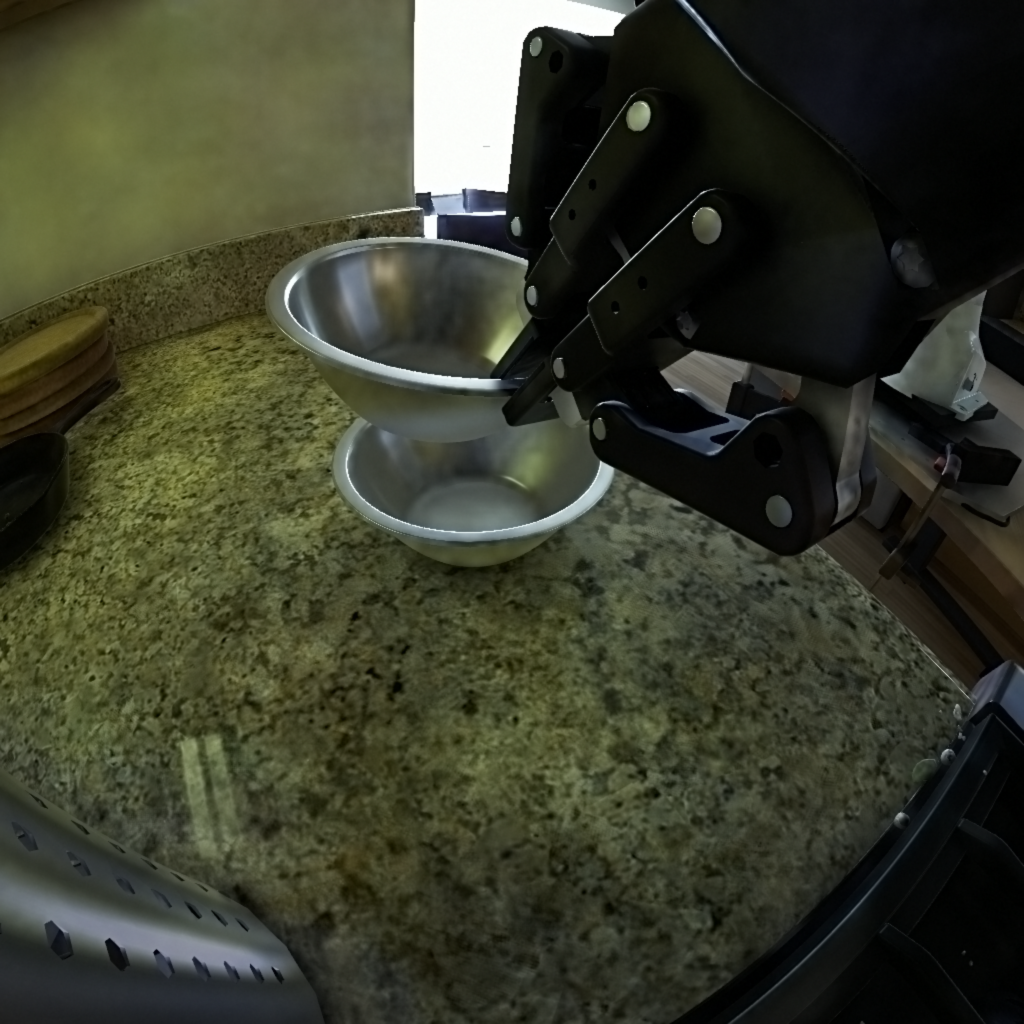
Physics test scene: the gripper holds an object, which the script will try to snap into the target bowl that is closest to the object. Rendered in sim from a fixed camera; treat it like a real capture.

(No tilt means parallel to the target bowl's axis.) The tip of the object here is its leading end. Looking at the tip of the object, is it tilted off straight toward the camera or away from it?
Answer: Away
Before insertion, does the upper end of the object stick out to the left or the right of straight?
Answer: right
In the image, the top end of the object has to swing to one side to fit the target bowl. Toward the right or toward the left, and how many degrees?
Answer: Toward the left, 11°
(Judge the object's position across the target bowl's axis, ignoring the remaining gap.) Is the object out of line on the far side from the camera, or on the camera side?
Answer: On the camera side, 7 mm.
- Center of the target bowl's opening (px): (472, 444)
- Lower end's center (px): (430, 390)
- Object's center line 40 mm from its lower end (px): (444, 310)
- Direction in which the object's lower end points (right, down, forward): [-0.22, 0.68, 0.70]
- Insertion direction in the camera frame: [-0.02, 0.76, 0.65]
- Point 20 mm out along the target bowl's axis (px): (472, 409)
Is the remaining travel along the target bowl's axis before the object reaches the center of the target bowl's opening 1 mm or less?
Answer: No
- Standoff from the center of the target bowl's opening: 34 mm
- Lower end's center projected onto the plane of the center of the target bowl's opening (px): (435, 454)
